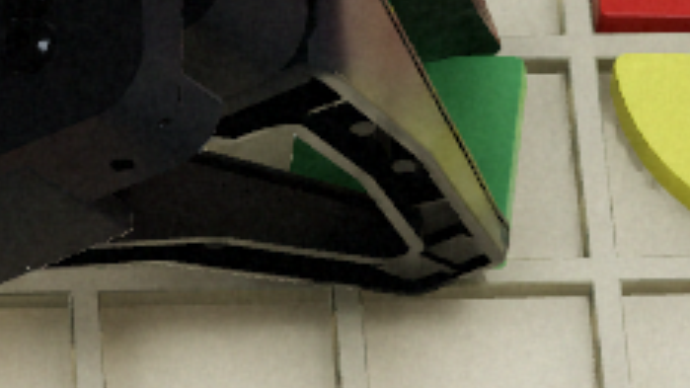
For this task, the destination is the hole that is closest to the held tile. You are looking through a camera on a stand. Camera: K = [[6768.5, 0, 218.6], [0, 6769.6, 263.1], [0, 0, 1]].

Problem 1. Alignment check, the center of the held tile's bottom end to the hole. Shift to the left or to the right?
right
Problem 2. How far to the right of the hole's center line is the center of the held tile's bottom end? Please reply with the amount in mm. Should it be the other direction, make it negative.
-6.1
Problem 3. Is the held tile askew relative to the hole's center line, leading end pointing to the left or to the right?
right
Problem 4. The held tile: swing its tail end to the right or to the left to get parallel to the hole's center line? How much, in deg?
right, 11°
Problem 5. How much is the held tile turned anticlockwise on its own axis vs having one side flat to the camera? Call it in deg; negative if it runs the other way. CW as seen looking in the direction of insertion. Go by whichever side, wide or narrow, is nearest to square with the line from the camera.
-16
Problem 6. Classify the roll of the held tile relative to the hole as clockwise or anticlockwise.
clockwise
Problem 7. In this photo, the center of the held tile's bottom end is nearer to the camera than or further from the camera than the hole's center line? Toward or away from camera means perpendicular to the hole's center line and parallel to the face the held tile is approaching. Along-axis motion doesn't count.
nearer
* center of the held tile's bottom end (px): (407, 169)
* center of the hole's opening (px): (464, 158)
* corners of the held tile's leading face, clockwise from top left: (310, 69), (528, 77), (506, 271), (284, 261)
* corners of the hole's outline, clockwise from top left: (340, 61), (568, 57), (589, 257), (357, 262)
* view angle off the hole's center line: 31°
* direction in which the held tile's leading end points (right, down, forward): [0.13, 0.48, 0.87]
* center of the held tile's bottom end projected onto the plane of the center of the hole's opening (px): (402, 192)
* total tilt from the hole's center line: 12°
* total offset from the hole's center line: 8.6 mm
